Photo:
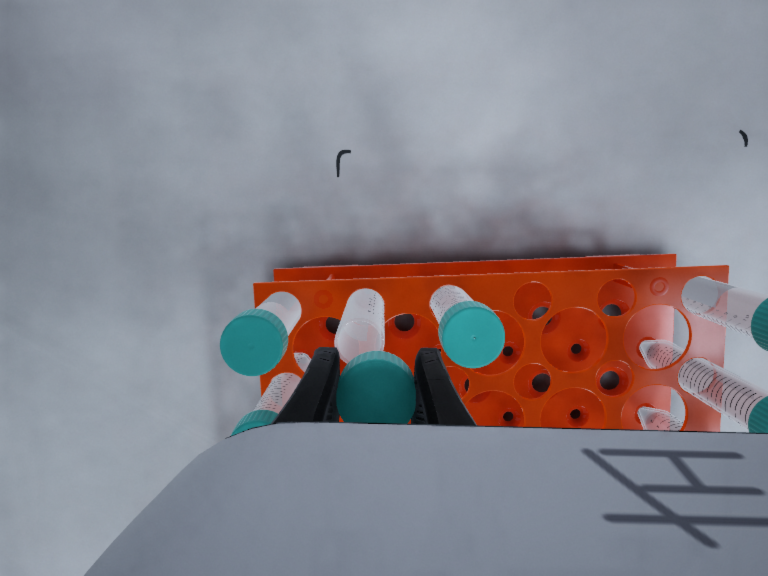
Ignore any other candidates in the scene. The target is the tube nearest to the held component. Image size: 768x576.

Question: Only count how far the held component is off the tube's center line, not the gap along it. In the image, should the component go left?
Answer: Yes

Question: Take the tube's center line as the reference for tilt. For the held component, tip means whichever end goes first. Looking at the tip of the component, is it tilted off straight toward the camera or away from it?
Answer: Away

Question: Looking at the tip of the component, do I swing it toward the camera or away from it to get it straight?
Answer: Toward

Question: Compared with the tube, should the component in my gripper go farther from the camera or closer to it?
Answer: It should go closer to the camera.
